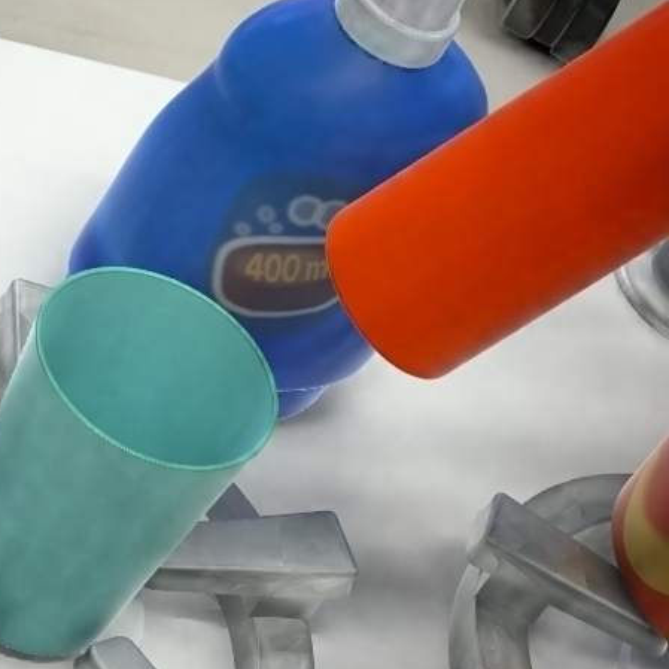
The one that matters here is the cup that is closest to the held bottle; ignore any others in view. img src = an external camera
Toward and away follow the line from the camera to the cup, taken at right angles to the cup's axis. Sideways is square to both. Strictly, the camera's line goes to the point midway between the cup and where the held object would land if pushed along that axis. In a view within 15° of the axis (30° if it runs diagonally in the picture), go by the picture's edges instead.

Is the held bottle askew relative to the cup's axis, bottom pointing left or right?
Left
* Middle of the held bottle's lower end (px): (387, 295)
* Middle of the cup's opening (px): (158, 366)
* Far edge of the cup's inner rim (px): (204, 299)
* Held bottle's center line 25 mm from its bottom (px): (494, 228)
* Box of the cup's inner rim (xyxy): [42, 272, 272, 465]
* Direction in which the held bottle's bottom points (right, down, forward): [-0.72, 0.47, 0.52]
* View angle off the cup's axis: 49°
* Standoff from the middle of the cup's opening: 35 mm
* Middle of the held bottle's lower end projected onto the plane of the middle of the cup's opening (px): (305, 418)
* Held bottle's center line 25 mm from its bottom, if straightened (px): (450, 202)
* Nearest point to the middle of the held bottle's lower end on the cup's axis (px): (236, 240)
